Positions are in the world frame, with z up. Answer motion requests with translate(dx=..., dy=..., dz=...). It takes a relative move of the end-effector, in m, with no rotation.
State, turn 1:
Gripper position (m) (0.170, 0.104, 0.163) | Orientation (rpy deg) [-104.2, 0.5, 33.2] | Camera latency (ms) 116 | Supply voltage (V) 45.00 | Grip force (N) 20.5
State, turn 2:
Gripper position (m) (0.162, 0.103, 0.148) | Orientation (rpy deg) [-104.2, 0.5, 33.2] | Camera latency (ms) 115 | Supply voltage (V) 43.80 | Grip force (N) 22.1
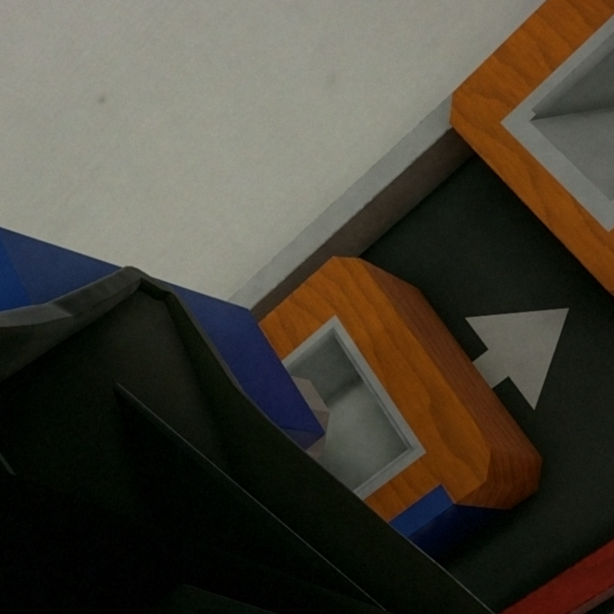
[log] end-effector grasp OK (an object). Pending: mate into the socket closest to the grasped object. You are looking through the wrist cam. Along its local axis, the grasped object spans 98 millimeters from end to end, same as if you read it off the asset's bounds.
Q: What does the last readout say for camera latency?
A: 115 ms
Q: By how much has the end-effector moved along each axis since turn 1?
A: (-0.008, -0.001, -0.015)
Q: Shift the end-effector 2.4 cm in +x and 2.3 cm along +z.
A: translate(dx=0.024, dy=0.000, dz=0.023)
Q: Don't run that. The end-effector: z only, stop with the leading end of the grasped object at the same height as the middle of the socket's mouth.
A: translate(dx=0.000, dy=0.000, dz=-0.016)
